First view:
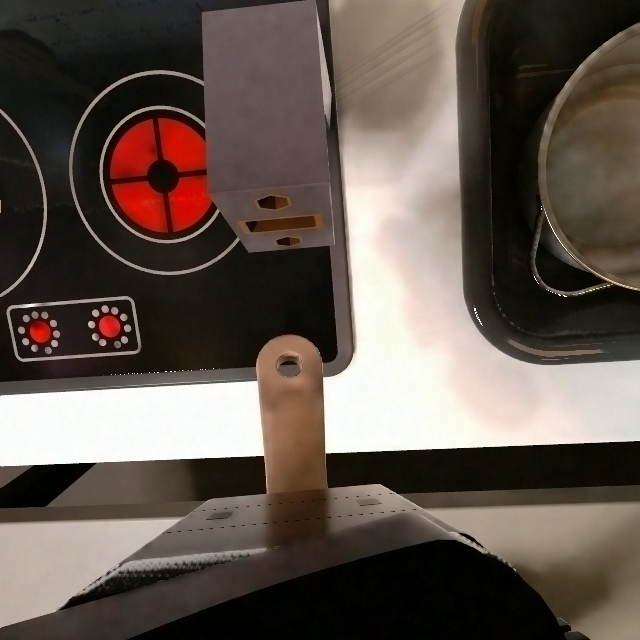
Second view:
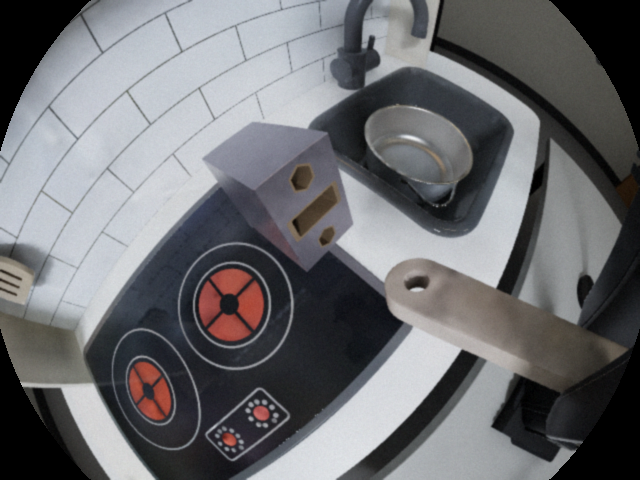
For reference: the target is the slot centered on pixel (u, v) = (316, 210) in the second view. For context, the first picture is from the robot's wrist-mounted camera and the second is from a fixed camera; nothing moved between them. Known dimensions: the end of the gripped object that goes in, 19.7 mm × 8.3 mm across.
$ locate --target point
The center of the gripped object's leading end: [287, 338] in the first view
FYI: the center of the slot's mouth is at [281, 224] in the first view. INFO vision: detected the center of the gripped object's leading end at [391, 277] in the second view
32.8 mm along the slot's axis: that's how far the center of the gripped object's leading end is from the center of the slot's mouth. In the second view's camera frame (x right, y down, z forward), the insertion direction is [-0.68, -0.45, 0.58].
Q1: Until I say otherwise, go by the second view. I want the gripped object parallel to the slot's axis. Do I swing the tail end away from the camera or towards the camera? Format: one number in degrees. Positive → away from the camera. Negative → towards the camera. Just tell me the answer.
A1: 12
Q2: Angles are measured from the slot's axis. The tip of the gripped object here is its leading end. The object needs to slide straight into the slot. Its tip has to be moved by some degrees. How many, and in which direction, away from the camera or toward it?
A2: 12 degrees, toward the camera.
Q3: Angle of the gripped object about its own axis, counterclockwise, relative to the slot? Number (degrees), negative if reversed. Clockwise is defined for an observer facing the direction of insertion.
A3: -9
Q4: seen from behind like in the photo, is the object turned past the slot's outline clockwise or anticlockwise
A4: clockwise
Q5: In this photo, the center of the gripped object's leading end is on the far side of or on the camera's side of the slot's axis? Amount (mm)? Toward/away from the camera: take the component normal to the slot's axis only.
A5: 10 mm to the far side
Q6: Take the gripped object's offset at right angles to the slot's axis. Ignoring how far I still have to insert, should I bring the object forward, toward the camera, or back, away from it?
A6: I should bring it forward.
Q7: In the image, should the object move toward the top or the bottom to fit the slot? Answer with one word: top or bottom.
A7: top
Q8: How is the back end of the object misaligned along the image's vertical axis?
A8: Tilted up
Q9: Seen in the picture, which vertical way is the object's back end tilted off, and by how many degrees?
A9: Up, 7°
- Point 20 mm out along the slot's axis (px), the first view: [285, 289]
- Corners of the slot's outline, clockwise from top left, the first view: [244, 221], [314, 215], [316, 226], [251, 232]
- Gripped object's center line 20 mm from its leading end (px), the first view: [291, 401]
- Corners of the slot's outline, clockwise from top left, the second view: [291, 221], [332, 184], [337, 201], [300, 237]
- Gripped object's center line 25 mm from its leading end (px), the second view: [461, 309]
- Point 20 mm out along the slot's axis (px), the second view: [360, 235]
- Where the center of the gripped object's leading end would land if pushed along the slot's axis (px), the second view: [321, 233]
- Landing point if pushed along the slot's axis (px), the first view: [281, 238]
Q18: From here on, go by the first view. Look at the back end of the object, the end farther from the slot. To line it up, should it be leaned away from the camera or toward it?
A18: Away
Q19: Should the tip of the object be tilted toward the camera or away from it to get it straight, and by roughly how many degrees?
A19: Toward the camera, 14°
